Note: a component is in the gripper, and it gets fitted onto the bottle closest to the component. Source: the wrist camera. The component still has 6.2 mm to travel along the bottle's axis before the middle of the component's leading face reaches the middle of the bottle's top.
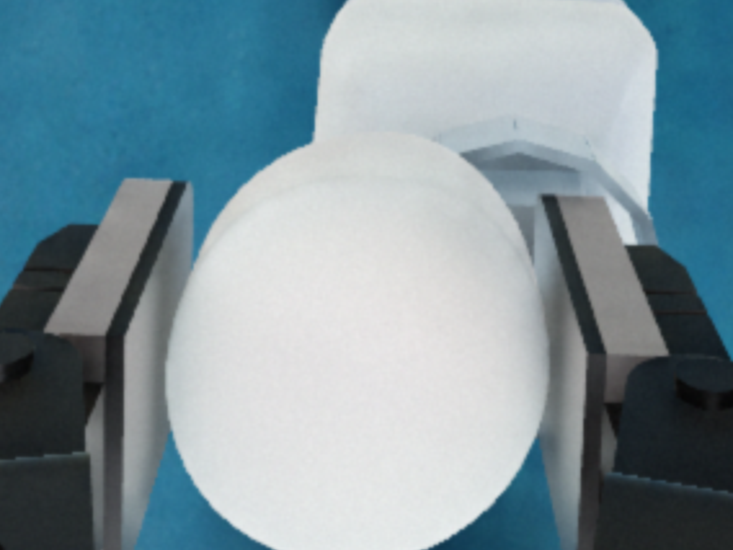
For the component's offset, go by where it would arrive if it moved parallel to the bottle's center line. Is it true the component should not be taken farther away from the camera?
No

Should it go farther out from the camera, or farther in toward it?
Farther out from the camera, 1 mm.
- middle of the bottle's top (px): (514, 293)

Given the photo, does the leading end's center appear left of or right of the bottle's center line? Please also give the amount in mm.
16 mm left

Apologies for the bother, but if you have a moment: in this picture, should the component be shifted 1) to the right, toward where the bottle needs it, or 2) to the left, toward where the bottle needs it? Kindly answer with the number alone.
1
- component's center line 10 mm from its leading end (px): (358, 346)
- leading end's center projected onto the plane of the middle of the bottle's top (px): (364, 286)
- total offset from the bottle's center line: 16 mm
